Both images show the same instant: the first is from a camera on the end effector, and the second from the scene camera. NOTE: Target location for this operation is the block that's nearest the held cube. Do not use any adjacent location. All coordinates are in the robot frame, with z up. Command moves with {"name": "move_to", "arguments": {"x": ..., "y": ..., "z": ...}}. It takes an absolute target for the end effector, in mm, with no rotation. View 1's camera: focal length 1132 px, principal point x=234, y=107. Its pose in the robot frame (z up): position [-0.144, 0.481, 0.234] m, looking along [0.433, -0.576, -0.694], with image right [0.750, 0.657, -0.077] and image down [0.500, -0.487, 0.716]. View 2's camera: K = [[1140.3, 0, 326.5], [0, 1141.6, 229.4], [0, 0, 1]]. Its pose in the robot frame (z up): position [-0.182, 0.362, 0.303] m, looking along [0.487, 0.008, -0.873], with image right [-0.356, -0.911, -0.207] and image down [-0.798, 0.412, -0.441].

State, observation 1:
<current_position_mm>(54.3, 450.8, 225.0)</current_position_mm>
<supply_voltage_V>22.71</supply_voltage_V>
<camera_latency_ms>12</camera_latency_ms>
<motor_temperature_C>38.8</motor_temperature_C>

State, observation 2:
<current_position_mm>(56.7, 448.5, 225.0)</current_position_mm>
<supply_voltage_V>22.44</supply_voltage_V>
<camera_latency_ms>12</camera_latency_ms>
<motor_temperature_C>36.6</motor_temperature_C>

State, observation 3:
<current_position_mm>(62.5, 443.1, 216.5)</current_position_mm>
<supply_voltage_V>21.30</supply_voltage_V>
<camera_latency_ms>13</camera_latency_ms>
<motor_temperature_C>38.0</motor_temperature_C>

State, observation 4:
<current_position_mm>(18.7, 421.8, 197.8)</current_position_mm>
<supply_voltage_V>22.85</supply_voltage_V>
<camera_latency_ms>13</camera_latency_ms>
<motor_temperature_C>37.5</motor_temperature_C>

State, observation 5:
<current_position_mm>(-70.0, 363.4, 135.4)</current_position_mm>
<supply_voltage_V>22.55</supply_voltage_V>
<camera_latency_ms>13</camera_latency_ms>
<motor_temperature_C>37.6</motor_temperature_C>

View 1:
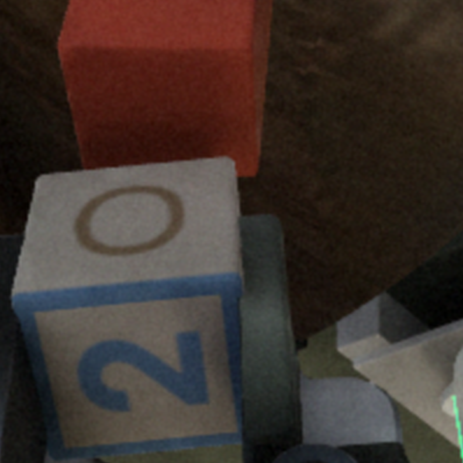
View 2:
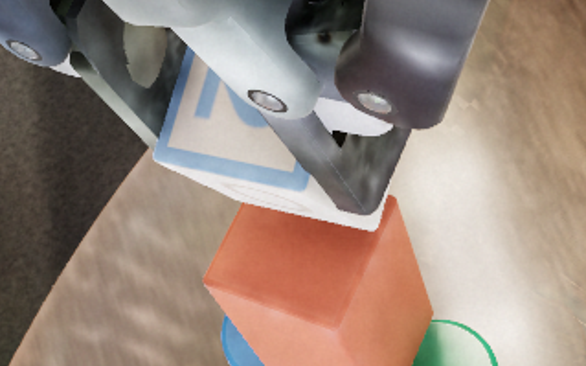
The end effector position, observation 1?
(54.3, 450.8, 225.0)
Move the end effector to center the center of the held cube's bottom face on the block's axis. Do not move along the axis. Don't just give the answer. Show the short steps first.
Now at (-70.0, 363.4, 135.4)
Move by (-9.4, 12.9, 0.0)
x: -70.0 - 9.4 = -79.4
y: 363.4 + 12.9 = 376.3
z: 135.4 + 0.0 = 135.4
Final answer: {"name": "move_to", "arguments": {"x": -79.4, "y": 376.3, "z": 135.4}}
